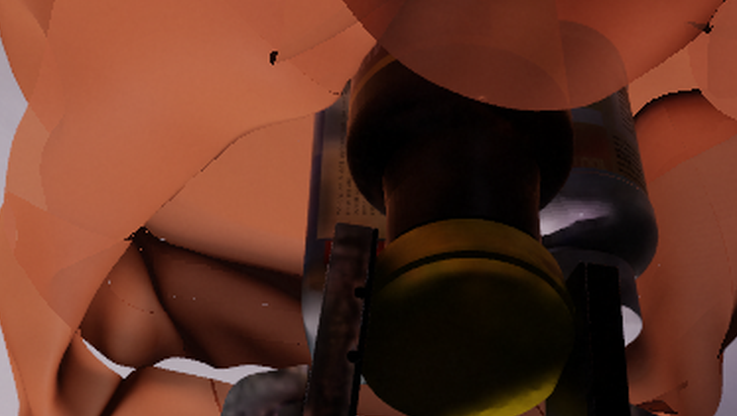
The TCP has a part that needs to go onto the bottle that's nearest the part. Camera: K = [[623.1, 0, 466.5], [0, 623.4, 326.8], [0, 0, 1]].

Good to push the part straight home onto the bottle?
Not yet. Tilt the part's tail end 21° away from the viewer, pivoting on its leading end. Then push it straight on.
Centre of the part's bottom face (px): [463, 307]
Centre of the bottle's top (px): [464, 262]
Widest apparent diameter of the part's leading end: 208 px
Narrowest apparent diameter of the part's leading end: 159 px
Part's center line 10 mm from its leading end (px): [465, 343]
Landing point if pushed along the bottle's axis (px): [462, 263]
